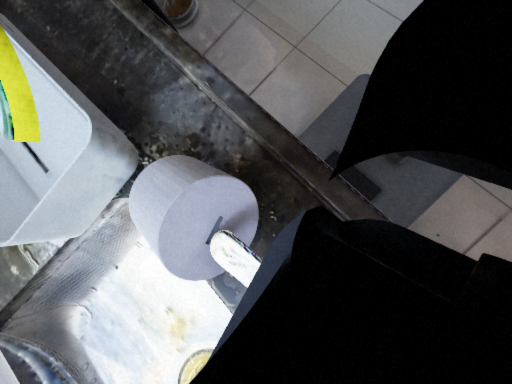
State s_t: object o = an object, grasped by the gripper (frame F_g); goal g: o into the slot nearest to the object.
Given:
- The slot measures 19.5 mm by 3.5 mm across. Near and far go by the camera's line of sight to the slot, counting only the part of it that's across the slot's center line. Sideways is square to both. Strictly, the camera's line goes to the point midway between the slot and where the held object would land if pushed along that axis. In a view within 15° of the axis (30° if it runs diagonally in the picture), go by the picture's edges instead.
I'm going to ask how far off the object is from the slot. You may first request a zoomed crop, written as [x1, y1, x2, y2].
[170, 180, 270, 280]
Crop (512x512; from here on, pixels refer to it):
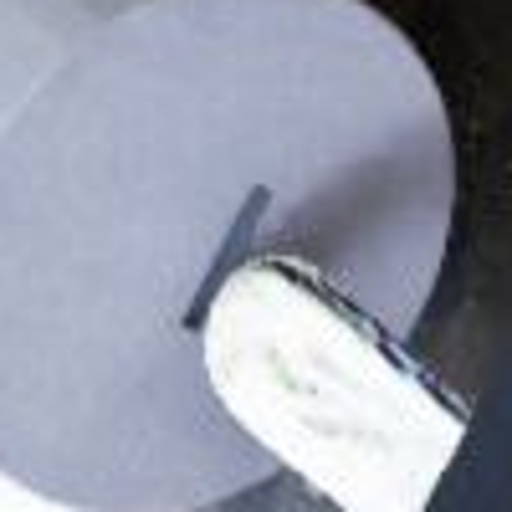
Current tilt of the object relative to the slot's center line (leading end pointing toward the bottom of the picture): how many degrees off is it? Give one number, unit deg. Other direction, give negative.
0
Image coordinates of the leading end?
[222, 294]
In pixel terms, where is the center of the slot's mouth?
[227, 257]
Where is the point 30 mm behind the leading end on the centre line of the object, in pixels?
[377, 429]
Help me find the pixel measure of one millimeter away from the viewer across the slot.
6.5
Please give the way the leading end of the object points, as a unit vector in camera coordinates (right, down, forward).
[-0.64, -0.35, 0.68]
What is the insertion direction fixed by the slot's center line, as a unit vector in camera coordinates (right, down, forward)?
[-0.60, -0.30, 0.74]
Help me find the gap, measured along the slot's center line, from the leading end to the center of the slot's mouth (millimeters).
1.2 mm
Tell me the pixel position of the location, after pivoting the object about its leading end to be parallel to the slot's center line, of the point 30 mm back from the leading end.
[364, 418]
